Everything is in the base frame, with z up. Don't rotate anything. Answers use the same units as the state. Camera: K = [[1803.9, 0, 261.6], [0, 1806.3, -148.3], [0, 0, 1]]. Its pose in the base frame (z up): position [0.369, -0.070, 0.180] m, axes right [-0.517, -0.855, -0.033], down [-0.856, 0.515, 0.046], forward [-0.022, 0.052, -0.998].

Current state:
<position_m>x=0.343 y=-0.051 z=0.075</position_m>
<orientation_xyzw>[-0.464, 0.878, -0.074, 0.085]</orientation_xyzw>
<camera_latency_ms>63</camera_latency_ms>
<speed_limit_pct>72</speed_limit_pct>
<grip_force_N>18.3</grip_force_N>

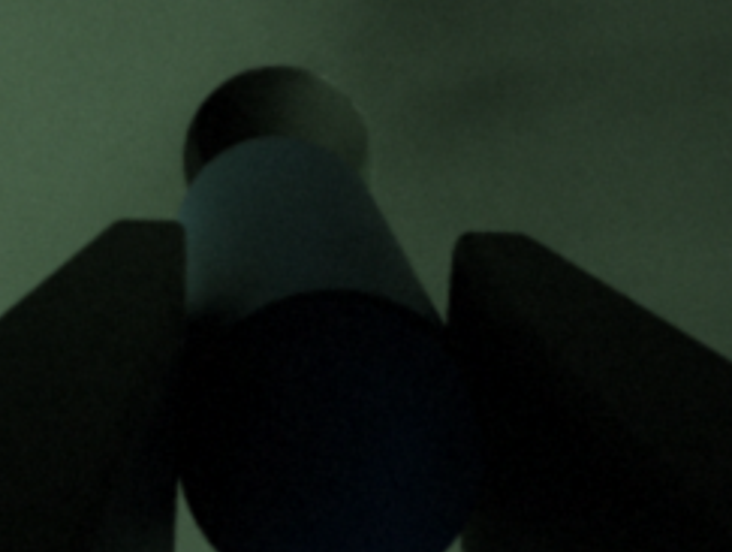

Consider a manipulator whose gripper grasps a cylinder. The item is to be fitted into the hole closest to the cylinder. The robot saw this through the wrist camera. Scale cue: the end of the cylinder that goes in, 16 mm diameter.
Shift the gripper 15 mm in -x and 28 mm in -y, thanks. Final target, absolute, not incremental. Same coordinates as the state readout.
x=0.328 y=-0.079 z=0.075
